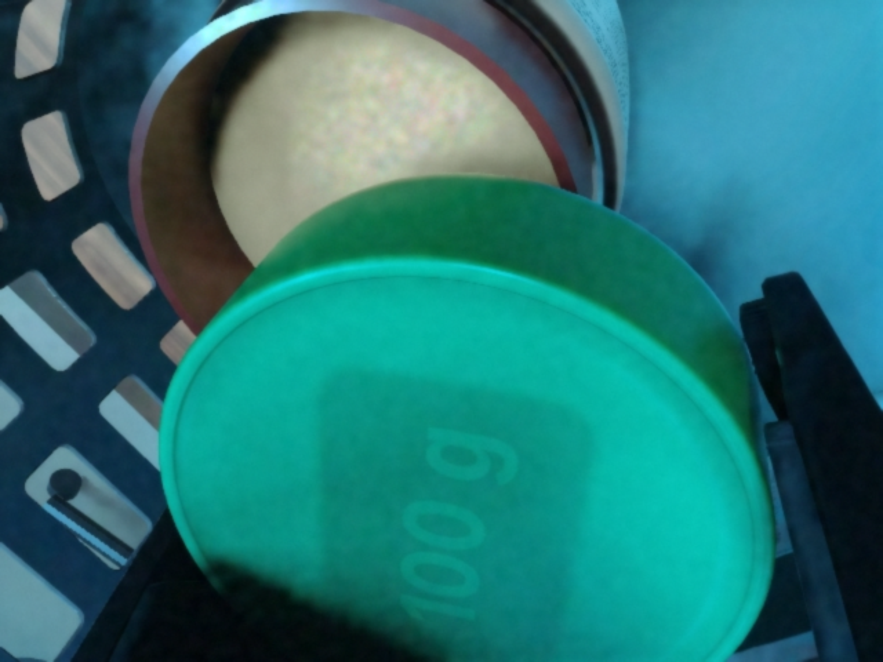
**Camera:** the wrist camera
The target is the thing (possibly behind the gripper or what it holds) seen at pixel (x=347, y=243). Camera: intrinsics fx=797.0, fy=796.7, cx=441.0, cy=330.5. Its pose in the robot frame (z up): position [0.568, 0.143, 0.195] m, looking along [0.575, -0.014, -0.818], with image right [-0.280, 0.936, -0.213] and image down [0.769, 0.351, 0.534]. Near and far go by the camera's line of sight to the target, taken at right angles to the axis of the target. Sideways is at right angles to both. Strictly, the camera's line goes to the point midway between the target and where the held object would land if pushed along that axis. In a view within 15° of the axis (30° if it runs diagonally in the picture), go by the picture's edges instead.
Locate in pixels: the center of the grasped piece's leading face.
(477, 426)

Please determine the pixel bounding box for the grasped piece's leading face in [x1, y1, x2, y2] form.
[231, 172, 760, 611]

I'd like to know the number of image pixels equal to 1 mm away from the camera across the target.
6.8

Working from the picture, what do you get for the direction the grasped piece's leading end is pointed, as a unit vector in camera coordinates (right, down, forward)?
[0.22, -0.50, 0.83]

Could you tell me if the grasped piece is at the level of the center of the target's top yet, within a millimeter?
No

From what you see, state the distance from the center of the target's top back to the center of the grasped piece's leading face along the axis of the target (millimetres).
7.9 mm

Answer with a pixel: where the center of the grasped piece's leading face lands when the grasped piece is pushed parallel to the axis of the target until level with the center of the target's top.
(487, 389)

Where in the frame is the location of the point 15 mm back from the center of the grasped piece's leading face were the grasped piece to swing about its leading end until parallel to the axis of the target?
(453, 511)

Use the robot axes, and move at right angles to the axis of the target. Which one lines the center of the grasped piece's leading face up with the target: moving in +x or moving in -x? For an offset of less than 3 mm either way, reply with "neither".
-x

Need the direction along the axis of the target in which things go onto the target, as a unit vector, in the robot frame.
[0.00, 0.00, -1.00]

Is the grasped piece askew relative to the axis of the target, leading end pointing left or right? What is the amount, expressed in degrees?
Right, 1.3°

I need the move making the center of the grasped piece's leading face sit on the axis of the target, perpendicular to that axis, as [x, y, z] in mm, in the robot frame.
[-13.9, -23.5, 0.0]

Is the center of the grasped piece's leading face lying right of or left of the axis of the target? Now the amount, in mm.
Right, 24.5 mm

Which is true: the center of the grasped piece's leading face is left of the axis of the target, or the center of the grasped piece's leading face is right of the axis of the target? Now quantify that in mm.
Right, 24.5 mm

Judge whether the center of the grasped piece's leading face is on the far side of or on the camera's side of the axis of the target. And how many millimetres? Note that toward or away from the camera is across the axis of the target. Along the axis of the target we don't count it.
Far side, 12.1 mm

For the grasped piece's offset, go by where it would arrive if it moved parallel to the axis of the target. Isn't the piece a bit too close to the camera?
No

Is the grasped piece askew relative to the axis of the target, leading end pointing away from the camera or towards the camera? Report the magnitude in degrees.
Away, 1.5°

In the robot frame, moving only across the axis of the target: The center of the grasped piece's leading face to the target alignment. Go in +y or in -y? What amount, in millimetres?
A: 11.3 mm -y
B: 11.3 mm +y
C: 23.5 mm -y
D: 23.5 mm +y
C
